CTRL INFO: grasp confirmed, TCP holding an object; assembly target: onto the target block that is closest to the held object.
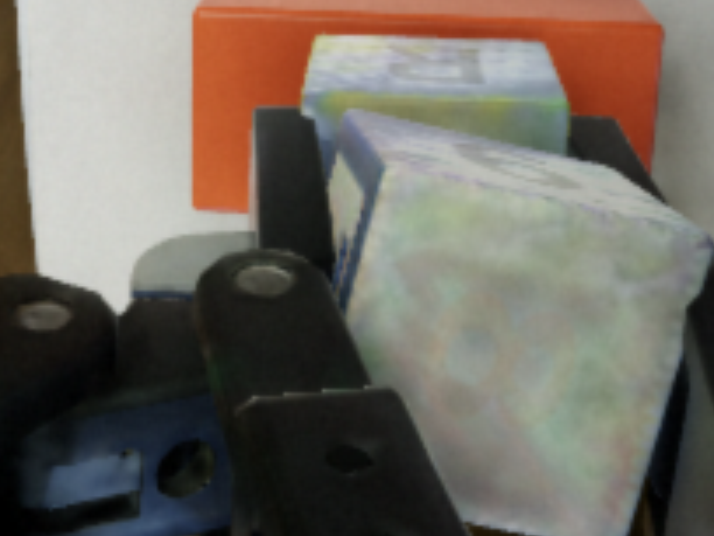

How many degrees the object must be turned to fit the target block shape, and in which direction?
13.5° counterclockwise
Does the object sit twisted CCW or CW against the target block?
It sits twisted 13.5° CW.
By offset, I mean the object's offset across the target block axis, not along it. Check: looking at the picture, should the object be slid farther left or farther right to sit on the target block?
Farther left
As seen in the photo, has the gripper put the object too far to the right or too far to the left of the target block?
It has put it too far to the right.
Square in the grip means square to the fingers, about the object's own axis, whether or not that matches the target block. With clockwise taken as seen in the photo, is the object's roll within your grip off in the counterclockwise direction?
No
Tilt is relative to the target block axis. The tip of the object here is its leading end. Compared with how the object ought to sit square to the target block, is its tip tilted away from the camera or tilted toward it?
Away from the camera
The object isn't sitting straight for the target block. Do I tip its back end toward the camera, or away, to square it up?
Away
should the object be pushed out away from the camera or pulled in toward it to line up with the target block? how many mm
pulled in toward the camera, 2 mm
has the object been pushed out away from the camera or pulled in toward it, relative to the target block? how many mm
pushed out away from the camera, 2 mm
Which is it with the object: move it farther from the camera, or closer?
Move it closer to the camera, 2 mm.
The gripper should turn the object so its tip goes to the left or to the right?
So the tip goes to the right.
